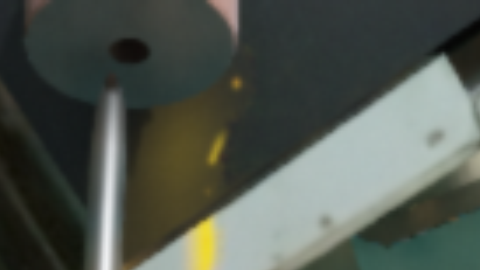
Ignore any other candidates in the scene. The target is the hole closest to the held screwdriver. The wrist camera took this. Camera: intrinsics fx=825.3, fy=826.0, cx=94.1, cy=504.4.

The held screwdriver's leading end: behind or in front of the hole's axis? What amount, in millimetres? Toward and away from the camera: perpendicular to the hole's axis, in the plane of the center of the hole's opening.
1.6 mm behind
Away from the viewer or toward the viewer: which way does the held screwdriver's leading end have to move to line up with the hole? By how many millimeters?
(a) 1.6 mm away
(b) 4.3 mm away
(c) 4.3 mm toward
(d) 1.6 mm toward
d
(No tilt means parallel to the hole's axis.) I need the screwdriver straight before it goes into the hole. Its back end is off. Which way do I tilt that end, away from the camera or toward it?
Away from the camera.
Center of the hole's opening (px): (129, 51)
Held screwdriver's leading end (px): (111, 76)
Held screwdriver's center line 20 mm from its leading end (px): (108, 195)
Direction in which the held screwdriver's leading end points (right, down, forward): [0.03, -0.96, 0.28]
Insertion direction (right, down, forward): [0.04, -1.00, 0.07]
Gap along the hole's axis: 2.8 mm
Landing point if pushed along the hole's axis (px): (112, 57)
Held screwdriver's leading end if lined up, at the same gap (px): (128, 70)
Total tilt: 12.4°
